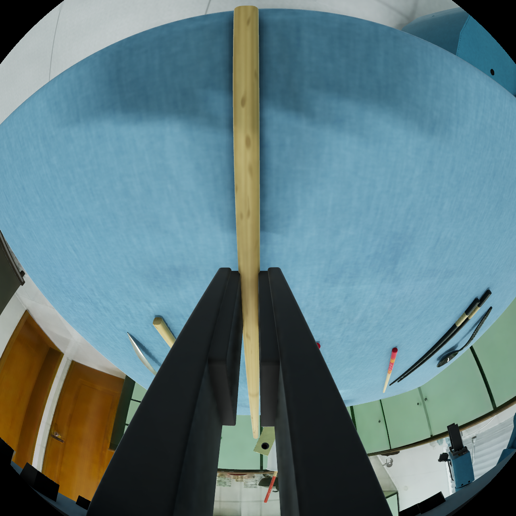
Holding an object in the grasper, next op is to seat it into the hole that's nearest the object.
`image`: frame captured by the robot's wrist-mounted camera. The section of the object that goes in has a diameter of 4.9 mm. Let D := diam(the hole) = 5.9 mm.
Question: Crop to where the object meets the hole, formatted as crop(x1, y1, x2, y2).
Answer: crop(200, 390, 300, 490)
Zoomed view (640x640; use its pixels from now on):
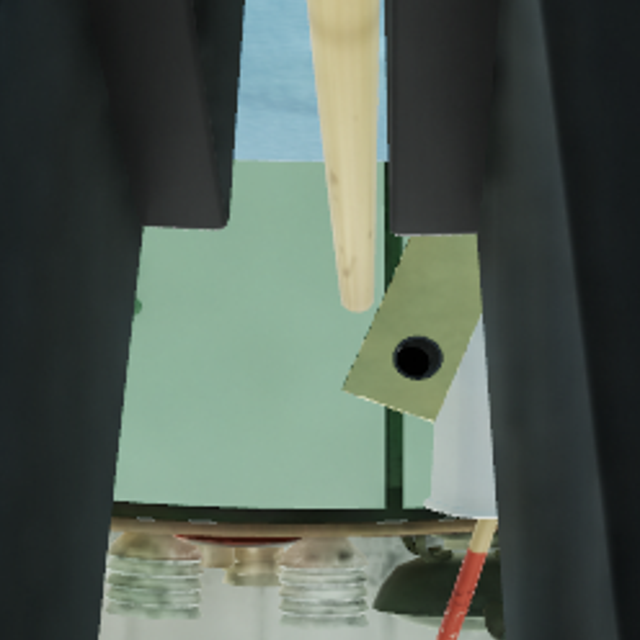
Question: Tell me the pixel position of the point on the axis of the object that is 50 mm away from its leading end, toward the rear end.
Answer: [349, 137]
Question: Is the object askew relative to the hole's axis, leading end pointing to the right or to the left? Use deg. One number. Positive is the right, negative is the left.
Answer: 0
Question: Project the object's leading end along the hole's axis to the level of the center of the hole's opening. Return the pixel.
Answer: [359, 313]
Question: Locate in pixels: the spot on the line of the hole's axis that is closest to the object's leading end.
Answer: [425, 352]
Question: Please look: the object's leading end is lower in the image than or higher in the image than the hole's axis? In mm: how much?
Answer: higher, 7.1 mm
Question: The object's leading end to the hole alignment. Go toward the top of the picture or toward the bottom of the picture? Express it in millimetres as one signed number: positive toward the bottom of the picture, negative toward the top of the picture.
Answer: 7.1
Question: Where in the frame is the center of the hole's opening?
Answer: [417, 357]
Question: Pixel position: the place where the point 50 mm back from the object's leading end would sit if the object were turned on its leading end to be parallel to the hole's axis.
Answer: [352, 267]
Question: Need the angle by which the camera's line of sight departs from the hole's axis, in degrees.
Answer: 2 deg
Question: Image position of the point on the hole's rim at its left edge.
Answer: [396, 358]
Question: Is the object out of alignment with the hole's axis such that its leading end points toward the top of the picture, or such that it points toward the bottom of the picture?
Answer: down
